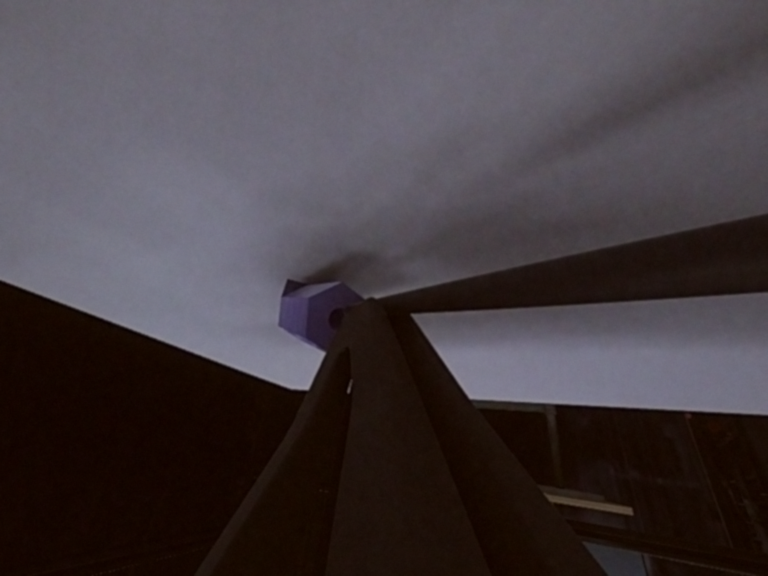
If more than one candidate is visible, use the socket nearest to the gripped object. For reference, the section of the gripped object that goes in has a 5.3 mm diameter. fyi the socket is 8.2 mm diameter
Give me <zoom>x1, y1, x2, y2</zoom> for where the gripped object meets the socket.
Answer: <zoom>300, 260, 400, 360</zoom>
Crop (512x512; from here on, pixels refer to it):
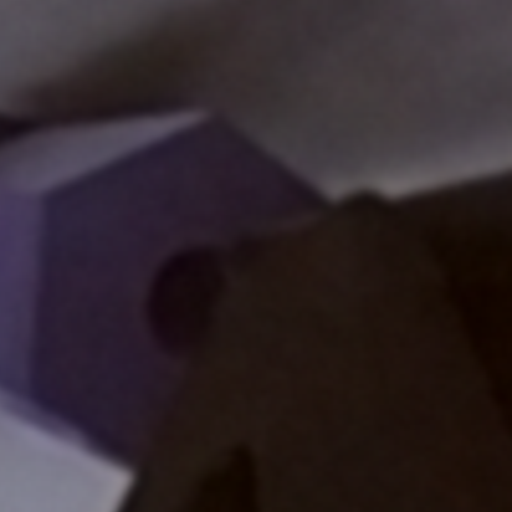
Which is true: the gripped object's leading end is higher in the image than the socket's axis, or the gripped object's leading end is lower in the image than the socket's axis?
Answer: higher
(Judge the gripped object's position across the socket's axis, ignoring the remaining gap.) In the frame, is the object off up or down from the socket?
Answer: up
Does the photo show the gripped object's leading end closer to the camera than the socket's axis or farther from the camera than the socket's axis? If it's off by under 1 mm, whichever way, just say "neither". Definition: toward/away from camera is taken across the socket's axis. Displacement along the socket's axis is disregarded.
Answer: farther
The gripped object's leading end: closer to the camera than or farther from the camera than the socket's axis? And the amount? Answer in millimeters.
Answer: farther, 2.4 mm
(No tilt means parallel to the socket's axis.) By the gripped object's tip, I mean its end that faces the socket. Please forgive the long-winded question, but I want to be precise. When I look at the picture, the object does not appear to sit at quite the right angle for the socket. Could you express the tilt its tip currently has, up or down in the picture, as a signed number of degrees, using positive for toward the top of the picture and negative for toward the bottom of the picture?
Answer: -6°
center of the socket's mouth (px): x=202, y=304
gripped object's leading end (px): x=243, y=261
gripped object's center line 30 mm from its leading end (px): x=470, y=230
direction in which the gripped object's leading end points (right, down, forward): [-0.50, 0.12, 0.86]
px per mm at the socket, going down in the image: 14.7
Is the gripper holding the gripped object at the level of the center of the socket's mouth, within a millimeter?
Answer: yes
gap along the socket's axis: 0.4 mm
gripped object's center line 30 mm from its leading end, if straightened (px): x=470, y=286
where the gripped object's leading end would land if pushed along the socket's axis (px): x=241, y=261
